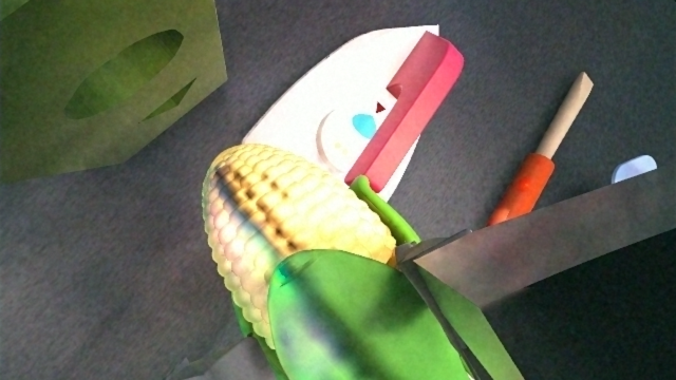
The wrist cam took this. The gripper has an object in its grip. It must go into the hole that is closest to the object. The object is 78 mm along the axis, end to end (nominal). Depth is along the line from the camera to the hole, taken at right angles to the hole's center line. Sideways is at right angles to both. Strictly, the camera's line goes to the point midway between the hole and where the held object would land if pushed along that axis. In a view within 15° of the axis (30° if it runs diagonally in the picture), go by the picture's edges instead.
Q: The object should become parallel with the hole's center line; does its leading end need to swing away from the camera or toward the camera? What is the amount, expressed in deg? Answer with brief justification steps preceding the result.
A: If it were straight, the object would be seen about 90° from end-on
It's seen about 80° from end-on
Its back end leans 90 - 80 = 10° toward the camera, so its leading end points away from the camera
So: 10° toward
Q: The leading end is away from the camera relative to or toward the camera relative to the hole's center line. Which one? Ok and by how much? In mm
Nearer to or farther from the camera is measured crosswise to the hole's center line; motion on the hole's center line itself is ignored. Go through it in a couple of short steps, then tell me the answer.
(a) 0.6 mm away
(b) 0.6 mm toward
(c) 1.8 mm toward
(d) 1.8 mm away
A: Leading end at (221, 153), hole at (128, 75)
Gap along the axis ≈ 25.3 mm
Pushed straight in, it lands at (140, 63)
Its miss has a component of 2.5 px toward the camera
Scale that way ≈ 1.39 px/mm
Offset = 2.5 / 1.39 = 1.8 mm
So: c
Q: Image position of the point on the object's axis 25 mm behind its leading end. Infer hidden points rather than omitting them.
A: (289, 236)
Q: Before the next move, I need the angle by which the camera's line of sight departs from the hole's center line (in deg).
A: 75
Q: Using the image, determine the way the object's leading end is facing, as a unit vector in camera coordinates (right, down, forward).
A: [-0.62, -0.78, -0.07]
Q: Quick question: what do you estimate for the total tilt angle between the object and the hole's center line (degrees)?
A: 10
